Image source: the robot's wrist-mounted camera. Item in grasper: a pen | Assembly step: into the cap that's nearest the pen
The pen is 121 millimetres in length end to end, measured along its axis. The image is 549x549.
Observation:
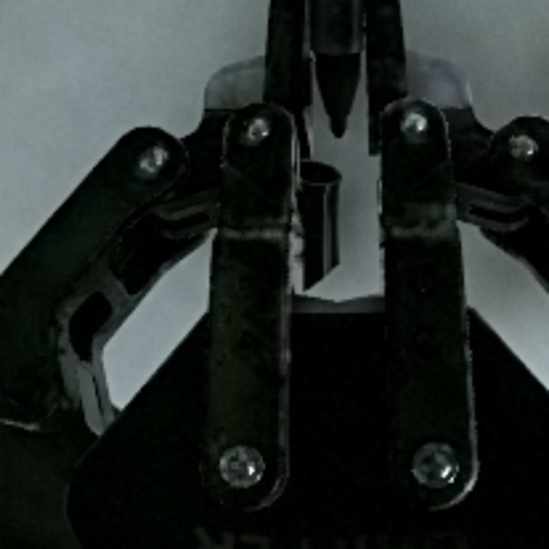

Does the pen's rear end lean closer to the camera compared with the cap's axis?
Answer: Yes
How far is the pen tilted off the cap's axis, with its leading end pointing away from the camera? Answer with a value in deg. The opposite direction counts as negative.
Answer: 6.8
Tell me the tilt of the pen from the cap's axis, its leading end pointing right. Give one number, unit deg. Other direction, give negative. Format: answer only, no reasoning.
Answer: 10.8
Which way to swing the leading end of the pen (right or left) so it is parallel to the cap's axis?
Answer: Left
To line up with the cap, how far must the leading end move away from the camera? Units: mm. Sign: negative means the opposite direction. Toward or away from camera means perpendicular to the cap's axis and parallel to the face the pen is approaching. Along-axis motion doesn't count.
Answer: 12
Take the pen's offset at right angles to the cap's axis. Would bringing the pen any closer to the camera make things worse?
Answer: Yes
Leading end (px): (338,138)
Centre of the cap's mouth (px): (312,172)
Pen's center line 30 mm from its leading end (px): (337,16)
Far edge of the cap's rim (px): (314,162)
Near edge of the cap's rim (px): (310,182)
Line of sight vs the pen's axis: 63.4°
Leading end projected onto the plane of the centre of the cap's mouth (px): (327,194)
